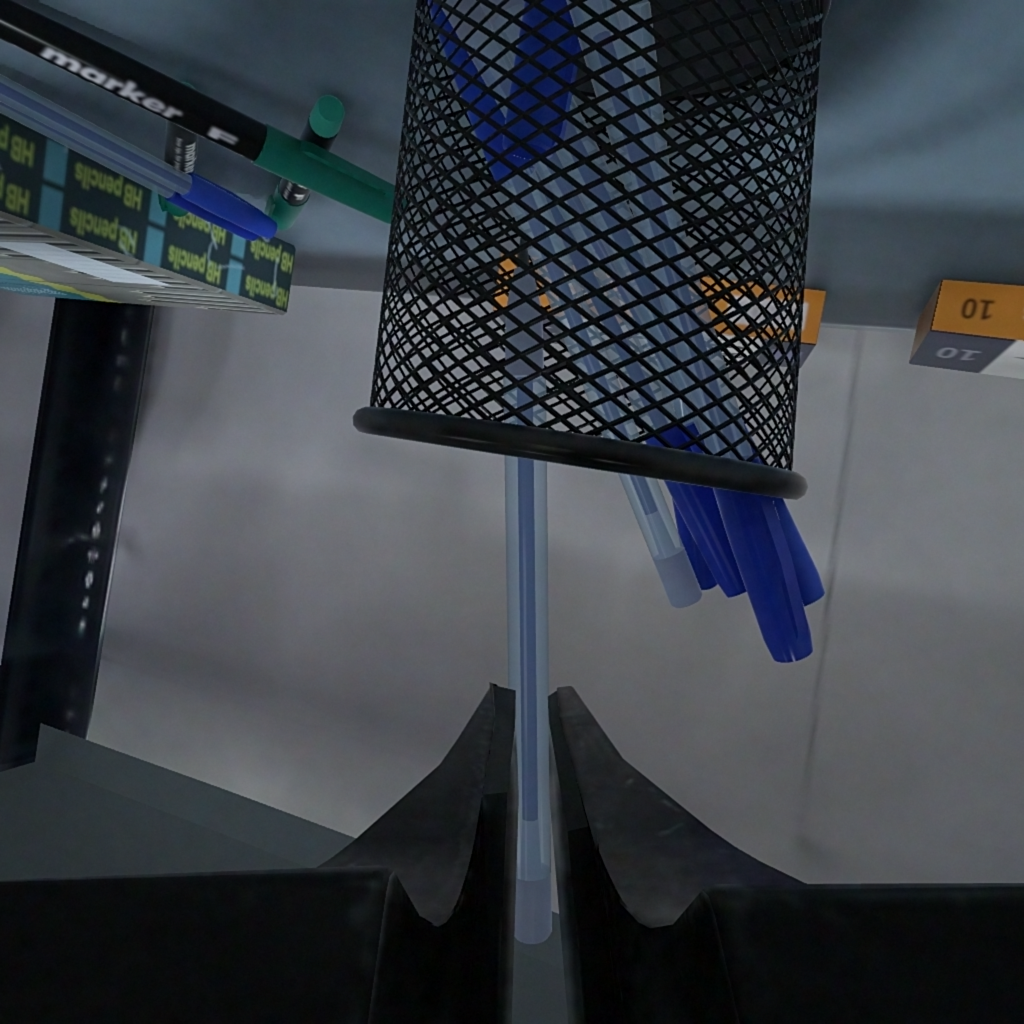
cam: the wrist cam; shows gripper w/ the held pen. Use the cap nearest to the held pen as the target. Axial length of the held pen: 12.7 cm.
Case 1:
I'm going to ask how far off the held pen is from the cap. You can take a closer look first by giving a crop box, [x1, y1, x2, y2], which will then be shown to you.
[440, 60, 640, 260]
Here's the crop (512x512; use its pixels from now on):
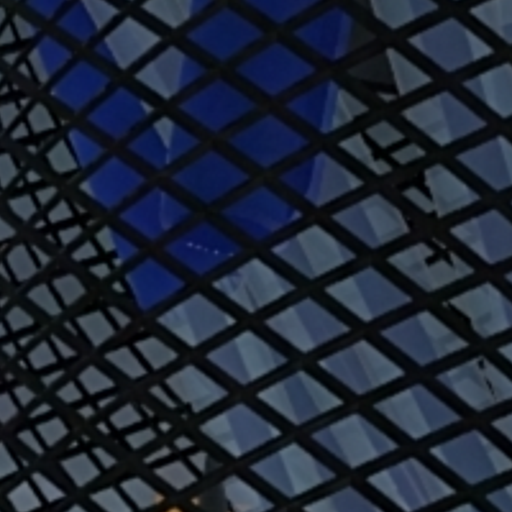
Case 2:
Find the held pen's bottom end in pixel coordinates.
(212, 445)
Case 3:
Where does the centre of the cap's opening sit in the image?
(224, 232)
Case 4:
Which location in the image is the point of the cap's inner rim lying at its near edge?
(227, 212)
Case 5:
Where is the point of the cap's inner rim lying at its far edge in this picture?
(221, 252)
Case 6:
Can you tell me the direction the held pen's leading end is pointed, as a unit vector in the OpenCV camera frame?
[-0.01, -1.00, -0.06]
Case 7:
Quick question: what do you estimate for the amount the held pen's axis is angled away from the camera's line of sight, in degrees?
75
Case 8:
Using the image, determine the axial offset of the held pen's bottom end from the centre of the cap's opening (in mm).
15.9
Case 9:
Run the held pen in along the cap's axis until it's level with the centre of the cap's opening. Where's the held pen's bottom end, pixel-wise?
(248, 209)
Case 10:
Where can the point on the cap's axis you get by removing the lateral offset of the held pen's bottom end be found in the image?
(189, 461)
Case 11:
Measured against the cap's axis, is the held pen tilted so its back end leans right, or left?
Right
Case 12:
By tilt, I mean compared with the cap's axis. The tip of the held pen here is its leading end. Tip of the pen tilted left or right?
Left
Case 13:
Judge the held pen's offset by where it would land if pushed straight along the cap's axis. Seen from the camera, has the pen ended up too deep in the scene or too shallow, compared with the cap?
Too shallow
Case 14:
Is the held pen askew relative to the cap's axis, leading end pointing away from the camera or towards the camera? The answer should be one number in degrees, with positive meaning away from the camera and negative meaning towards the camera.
1
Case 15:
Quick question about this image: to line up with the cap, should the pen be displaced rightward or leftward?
It should be displaced leftward.
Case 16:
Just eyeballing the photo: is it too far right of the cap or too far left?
It's too far right.
